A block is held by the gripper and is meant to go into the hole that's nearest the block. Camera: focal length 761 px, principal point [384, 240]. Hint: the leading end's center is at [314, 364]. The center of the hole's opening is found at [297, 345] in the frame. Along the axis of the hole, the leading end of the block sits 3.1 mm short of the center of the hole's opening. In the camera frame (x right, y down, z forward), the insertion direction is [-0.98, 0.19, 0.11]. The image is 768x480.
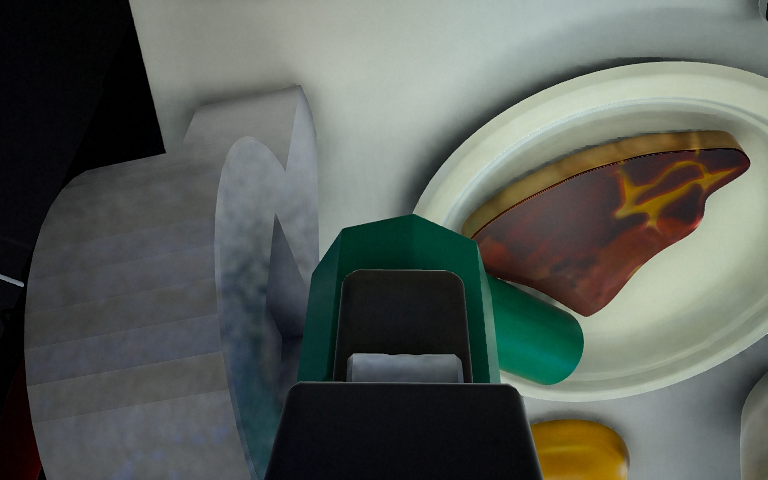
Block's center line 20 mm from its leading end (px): [406, 348]
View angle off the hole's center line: 76°
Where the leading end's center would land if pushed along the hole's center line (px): [300, 366]

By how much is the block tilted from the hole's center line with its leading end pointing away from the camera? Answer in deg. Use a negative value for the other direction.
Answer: 6

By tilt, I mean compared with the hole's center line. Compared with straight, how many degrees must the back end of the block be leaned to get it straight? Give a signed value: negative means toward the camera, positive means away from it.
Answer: +6°

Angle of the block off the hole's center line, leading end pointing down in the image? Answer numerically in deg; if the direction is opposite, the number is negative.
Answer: 0

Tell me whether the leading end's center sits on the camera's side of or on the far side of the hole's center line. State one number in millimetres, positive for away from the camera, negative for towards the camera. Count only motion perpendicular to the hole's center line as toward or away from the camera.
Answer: -0.1

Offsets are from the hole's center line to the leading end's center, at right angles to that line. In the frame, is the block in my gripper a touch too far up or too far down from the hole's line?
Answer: down

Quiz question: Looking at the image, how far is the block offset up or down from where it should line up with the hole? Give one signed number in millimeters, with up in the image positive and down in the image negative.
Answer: -4.7 mm

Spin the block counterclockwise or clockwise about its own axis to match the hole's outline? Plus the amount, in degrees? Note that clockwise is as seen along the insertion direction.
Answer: 1° counterclockwise
